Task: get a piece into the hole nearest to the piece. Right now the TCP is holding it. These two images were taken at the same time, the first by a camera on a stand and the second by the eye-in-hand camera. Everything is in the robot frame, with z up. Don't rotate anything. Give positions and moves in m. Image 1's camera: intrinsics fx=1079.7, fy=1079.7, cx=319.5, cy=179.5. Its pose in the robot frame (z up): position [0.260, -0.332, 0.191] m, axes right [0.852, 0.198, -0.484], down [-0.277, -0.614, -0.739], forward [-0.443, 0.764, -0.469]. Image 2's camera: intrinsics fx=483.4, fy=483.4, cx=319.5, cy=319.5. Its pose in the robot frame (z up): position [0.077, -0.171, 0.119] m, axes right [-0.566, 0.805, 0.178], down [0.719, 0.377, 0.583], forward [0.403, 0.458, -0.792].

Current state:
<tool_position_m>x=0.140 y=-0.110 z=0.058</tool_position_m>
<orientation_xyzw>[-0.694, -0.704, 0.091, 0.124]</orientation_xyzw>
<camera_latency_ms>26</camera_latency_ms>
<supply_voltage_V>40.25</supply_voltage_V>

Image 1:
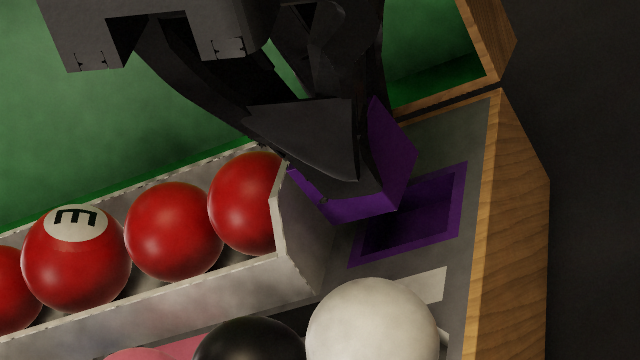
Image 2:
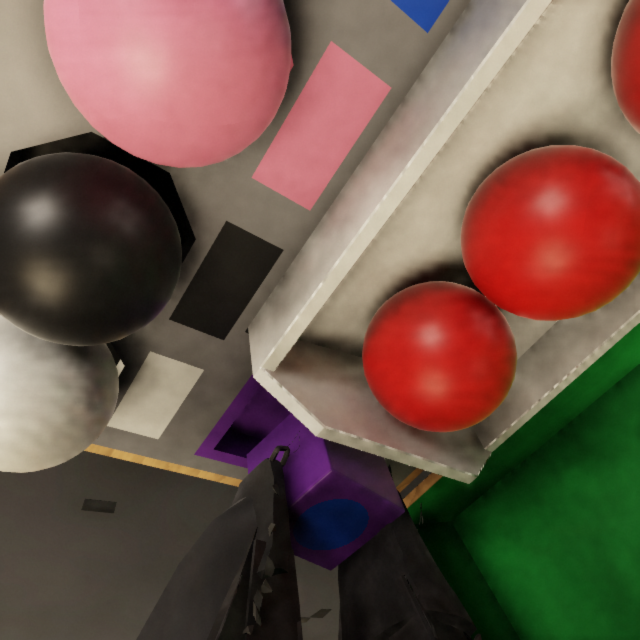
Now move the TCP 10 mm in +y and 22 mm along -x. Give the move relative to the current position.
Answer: x=-0.022 y=0.010 z=0.000
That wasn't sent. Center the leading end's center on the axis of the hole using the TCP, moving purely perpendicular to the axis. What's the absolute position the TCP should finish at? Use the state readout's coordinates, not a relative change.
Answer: x=0.146 y=-0.113 z=0.058
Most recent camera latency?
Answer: 26 ms
